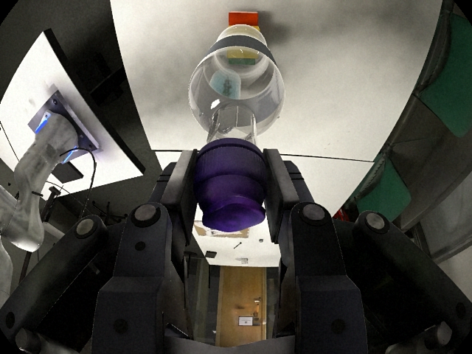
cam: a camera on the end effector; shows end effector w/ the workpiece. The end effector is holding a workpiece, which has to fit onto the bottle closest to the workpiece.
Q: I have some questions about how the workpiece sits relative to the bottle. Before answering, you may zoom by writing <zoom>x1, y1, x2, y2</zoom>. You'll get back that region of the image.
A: <zoom>120, 90, 310, 280</zoom>
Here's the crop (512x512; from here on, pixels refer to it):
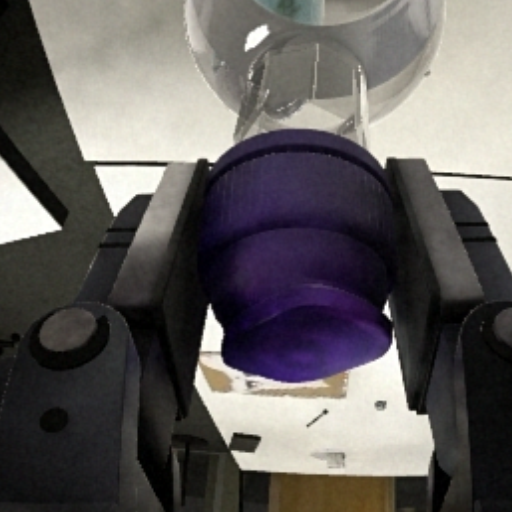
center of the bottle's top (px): [302, 152]
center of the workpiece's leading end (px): [297, 200]
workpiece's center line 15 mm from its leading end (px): [298, 273]
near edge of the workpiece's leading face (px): [303, 126]
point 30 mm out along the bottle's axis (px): [291, 283]
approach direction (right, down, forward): [0.04, -0.78, 0.62]
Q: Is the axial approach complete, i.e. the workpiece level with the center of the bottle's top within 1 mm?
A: no
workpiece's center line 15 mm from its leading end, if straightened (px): [291, 273]
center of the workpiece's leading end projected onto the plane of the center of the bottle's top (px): [302, 142]
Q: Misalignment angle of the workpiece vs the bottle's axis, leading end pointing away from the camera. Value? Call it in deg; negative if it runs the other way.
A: 0.8
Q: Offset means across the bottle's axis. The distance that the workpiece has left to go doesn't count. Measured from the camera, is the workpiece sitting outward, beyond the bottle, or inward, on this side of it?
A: Inward
